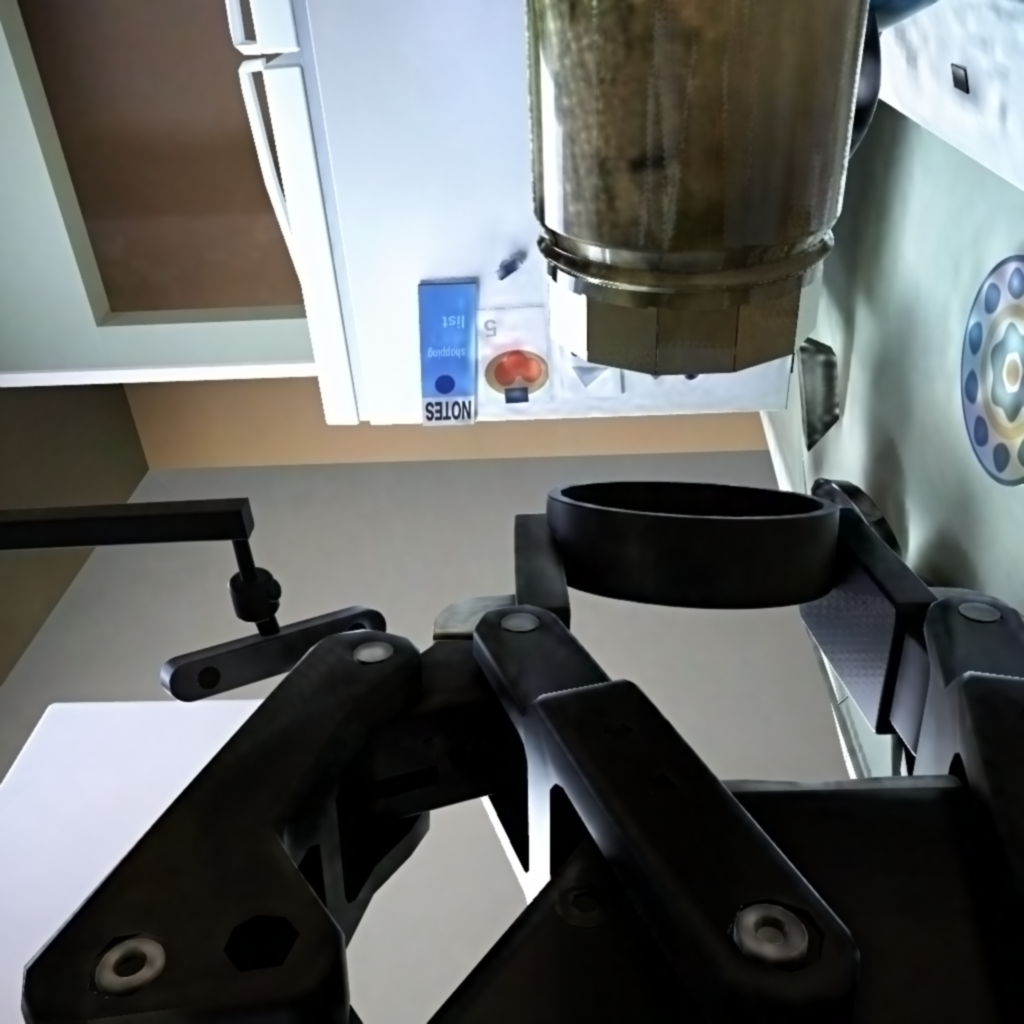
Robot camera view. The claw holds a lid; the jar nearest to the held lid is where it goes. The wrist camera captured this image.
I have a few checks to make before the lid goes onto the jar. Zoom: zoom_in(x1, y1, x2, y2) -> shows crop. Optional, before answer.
zoom_in(494, 200, 1024, 730)
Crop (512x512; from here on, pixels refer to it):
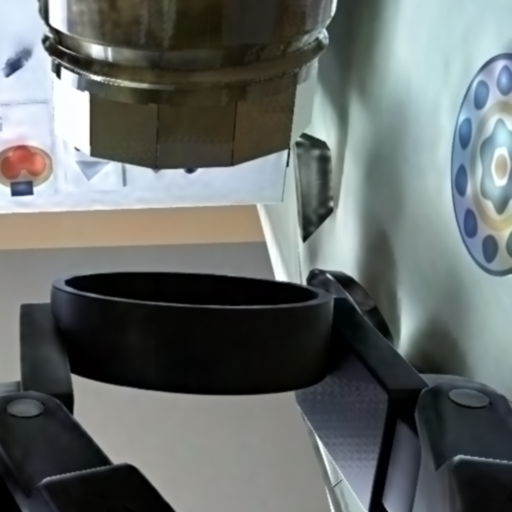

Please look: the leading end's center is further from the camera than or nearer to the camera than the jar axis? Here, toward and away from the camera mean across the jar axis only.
Nearer

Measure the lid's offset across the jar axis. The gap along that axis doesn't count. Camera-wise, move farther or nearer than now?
Farther

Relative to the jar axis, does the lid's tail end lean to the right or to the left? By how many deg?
0.4° left

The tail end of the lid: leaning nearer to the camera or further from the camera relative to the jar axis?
Nearer
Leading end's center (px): (188, 286)
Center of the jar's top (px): (177, 114)
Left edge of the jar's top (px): (52, 113)
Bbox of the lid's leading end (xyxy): [51, 270, 332, 308]
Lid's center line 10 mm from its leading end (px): (185, 343)
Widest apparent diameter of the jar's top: 255 px
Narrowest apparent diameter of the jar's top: 97 px
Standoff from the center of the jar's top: 28 mm
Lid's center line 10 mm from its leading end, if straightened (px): (186, 333)
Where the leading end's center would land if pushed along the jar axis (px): (196, 135)
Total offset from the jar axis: 9 mm
